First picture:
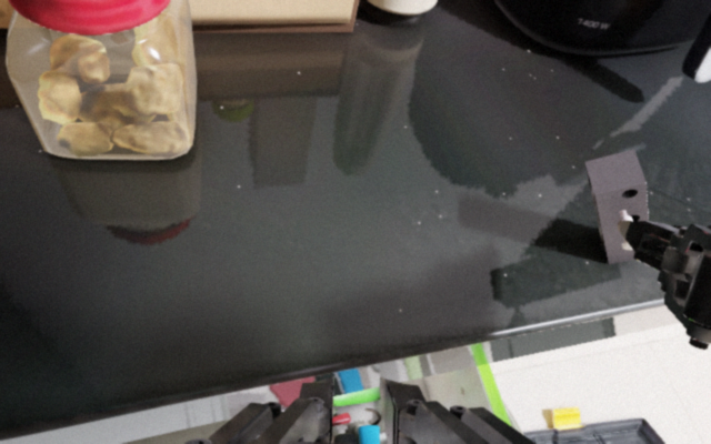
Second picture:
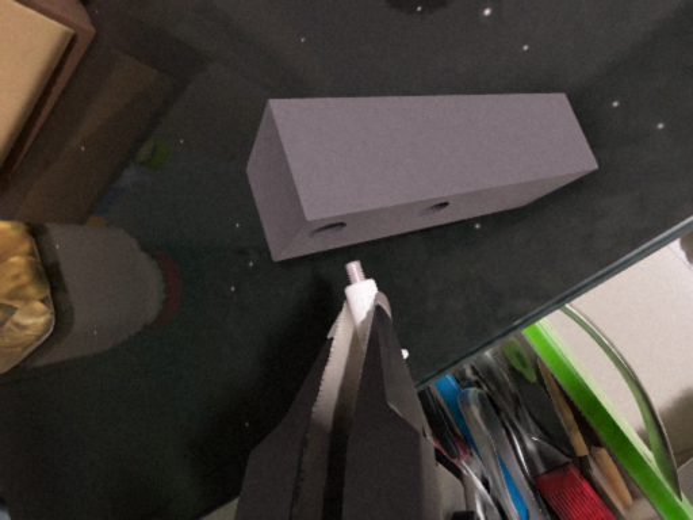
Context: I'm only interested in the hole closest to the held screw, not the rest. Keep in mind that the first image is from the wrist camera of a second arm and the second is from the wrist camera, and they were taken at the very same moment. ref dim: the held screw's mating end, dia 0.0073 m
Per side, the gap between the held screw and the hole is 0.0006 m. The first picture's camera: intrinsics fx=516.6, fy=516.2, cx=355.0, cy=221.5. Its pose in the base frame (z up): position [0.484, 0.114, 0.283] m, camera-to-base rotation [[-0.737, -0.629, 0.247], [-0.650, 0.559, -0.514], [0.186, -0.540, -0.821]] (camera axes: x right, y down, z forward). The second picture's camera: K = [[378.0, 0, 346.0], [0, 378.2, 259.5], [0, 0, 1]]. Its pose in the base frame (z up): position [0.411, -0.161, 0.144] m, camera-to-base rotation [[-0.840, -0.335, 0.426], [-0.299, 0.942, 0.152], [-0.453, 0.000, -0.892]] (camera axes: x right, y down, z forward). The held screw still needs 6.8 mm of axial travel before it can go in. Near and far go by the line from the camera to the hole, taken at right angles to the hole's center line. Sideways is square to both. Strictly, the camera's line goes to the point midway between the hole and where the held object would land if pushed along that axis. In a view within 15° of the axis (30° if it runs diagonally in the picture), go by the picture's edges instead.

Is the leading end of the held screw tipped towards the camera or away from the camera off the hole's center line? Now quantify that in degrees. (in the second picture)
towards, 1°
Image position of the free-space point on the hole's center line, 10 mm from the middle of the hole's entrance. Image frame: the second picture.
(342, 275)
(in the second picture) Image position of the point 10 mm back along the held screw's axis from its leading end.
(365, 304)
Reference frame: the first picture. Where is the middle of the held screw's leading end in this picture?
(622, 211)
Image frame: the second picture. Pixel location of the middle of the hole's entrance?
(327, 230)
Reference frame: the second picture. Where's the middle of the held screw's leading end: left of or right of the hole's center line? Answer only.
right
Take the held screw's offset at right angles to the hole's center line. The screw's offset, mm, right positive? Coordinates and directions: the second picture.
2.9 mm
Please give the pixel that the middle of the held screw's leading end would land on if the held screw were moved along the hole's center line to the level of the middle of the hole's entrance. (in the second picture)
(342, 234)
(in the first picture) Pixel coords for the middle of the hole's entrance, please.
(629, 193)
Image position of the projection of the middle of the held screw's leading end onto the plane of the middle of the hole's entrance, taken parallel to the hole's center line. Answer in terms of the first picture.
(619, 201)
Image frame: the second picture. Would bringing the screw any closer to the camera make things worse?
No
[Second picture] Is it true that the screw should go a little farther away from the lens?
No
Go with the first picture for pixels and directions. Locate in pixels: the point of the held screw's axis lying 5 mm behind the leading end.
(624, 218)
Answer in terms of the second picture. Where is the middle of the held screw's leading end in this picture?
(351, 262)
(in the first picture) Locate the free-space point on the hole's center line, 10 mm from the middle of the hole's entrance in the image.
(634, 207)
